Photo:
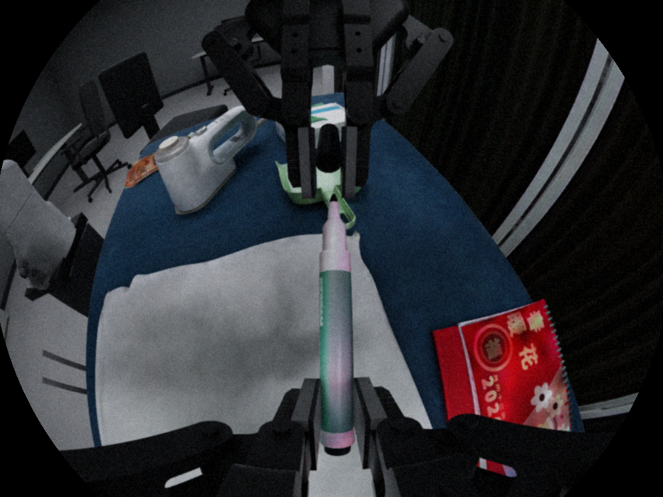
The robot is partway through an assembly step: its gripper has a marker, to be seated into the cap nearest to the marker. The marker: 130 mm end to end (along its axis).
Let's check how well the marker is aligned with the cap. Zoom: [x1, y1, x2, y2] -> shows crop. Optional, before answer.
[260, 120, 380, 240]
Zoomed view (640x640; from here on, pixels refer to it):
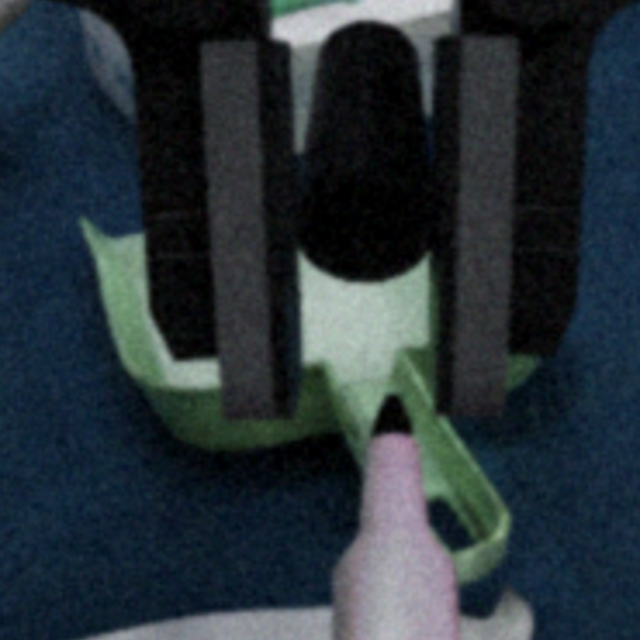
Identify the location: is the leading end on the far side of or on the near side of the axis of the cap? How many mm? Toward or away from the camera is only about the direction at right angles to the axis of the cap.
far side, 6 mm
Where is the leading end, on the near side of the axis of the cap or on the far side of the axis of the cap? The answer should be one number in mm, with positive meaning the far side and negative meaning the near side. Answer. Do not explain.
6
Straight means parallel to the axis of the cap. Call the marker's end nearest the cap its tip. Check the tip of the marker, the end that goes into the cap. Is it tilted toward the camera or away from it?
Toward the camera
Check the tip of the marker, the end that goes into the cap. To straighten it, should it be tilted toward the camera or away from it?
Away from it
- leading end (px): x=391, y=397
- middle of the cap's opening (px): x=364, y=228
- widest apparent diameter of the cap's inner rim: 112 px
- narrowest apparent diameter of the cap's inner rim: 90 px
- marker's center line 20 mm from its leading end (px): x=395, y=573
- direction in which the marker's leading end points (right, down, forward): [-0.01, -0.93, 0.35]
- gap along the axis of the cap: 22 mm
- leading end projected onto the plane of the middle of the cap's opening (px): x=390, y=269
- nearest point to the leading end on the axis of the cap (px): x=362, y=354
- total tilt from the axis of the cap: 14°
